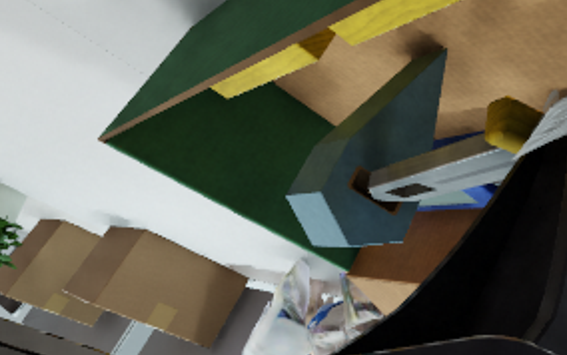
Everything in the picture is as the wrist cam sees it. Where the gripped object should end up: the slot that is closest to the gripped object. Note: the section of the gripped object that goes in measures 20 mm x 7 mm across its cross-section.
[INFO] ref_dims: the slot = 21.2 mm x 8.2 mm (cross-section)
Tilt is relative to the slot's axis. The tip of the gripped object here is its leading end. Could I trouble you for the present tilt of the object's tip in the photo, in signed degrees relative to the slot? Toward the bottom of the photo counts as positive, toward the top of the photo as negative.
+6°
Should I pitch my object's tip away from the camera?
No.
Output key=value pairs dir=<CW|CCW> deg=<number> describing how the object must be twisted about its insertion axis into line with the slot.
dir=CW deg=14
